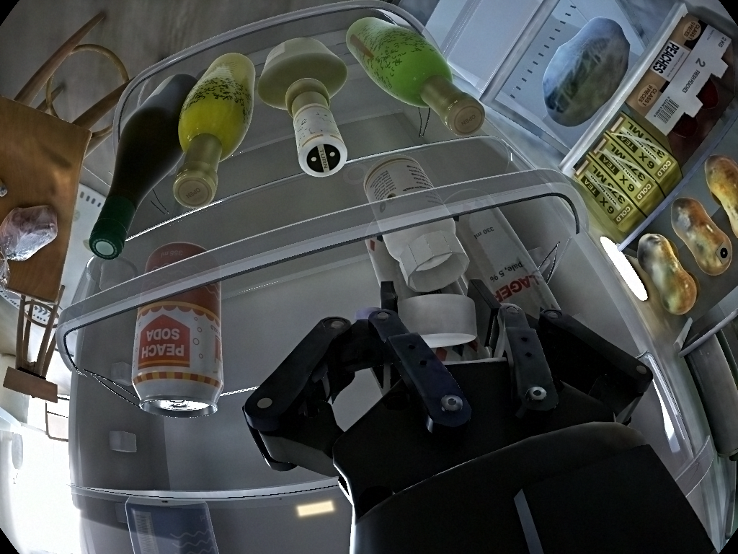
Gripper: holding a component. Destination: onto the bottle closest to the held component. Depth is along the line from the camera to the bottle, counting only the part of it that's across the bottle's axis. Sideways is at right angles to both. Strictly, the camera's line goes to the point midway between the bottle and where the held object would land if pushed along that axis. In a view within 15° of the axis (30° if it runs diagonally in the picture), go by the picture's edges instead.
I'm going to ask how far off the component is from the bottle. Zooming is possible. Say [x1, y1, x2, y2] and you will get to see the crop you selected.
[310, 190, 500, 380]
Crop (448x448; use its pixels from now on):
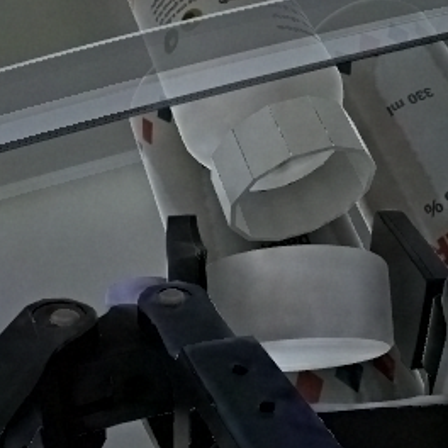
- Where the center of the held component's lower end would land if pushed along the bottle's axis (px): (264, 211)
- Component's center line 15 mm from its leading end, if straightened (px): (313, 334)
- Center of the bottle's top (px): (304, 197)
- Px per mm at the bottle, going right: 4.2
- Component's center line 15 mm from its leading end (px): (294, 341)
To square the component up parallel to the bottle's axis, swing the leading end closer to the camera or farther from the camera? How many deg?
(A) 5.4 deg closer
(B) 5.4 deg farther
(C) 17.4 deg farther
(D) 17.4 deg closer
B
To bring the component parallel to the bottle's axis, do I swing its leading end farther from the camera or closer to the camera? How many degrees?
Farther, 5.4 deg
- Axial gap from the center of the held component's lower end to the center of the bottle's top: 18 mm
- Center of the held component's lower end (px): (290, 275)
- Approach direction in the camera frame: [-0.25, -0.81, 0.53]
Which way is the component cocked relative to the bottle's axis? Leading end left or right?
Right
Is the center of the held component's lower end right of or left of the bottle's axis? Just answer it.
Left
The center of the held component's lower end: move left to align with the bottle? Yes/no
No
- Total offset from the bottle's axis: 10 mm
